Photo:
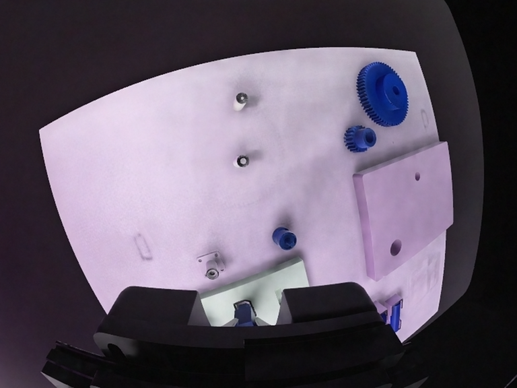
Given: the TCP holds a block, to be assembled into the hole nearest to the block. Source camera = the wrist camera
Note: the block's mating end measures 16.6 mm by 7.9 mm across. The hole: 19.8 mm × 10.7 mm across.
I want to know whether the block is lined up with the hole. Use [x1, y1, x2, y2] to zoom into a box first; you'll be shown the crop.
[190, 270, 290, 370]
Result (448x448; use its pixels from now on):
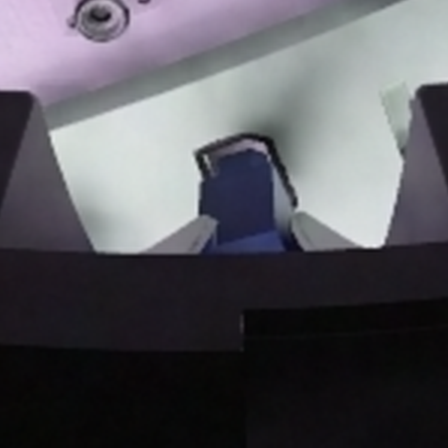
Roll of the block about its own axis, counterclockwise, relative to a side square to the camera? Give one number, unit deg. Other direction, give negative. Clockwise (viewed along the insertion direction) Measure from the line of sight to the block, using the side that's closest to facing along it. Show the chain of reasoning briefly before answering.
Across its leading end, its midline runs from [234, 193] to [279, 181]
Square to the camera, that would run from [233, 188] to [280, 187]
So it's rolled about 18° counterclockwise
Final answer: +18
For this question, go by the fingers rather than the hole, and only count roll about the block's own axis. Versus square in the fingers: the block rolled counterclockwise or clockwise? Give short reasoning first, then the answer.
Across its leading end, its midline runs from [234, 193] to [279, 181]
Square in the fingers, that would run from [233, 188] to [280, 187]
So it's rolled about 17° counterclockwise
Final answer: Counterclockwise
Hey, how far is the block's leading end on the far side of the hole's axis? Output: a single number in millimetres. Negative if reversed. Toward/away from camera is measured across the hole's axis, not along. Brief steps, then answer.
Leading end at [256, 187], hole at [249, 186]
Gap along the axis ≈ 5.1 mm
Pushed straight in, it lands at [250, 171]
Its miss has a component of 13.3 px closer to the camera
Scale that way ≈ 4.51 px/mm
Offset = 13.3 / 4.51 = 2.9 mm
Final answer: -2.9
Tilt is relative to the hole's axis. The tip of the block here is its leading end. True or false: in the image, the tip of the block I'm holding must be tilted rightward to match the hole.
False
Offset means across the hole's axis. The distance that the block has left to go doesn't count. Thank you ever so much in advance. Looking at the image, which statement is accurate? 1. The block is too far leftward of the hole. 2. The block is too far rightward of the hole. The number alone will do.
2
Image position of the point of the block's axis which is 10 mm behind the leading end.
[257, 223]
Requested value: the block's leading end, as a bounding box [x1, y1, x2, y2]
[218, 147, 290, 227]
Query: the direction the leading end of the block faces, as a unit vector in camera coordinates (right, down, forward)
[-0.06, -0.13, 0.99]
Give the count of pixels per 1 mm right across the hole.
5.7
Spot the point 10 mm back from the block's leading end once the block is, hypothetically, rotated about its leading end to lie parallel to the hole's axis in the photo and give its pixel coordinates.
[270, 222]
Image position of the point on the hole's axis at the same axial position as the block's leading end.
[255, 202]
